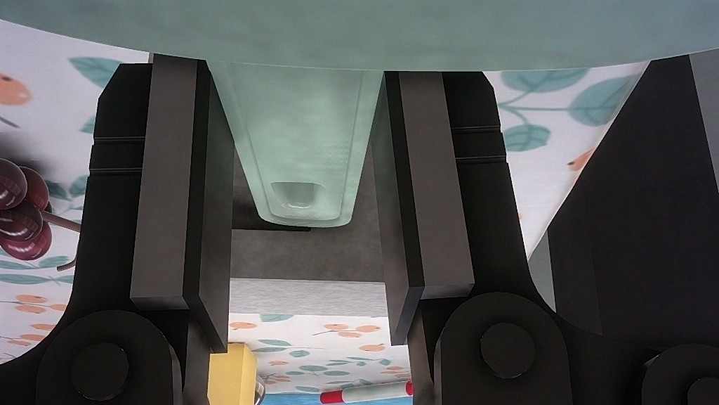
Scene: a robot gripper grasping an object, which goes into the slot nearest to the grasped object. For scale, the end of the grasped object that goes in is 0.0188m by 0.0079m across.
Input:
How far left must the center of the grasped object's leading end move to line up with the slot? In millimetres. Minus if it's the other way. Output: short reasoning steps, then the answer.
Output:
Leading end at (306, 209), slot at (262, 208)
Gap along the axis ≈ 0.5 mm
Pushed straight in, it lands at (306, 210)
Its miss has a component of 43.2 px right
Scale that way ≈ 4.72 px/mm
Offset = 43.2 / 4.72 = 9.2 mm
=> 9.2

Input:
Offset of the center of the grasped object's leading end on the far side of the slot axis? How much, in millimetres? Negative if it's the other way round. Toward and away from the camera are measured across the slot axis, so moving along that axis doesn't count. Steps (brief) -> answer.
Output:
Leading end at (306, 209), slot at (262, 208)
Gap along the axis ≈ 0.5 mm
Pushed straight in, it lands at (306, 210)
Its miss has a component of 5.0 px to the near side
Scale that way ≈ 4.34 px/mm
Offset = 5.0 / 4.34 = 1.2 mm
=> -1.2

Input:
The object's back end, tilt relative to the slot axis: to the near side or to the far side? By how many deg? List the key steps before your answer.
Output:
Leading end at (306, 209)
50 mm back along its center line: (309, 118)
If it were straight, that would be at (306, 78)
The difference has a component of 38.8 px to the near side
At about 5.91 px/mm, that's 38.8 / 5.91 = 6.6 mm
Its back end leans asin(6.6 / 50) = 8° that way, so its leading end points to the far side
=> Near side, 8 deg

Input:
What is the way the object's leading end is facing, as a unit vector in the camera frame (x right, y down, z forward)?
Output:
[-0.08, 0.27, 0.96]
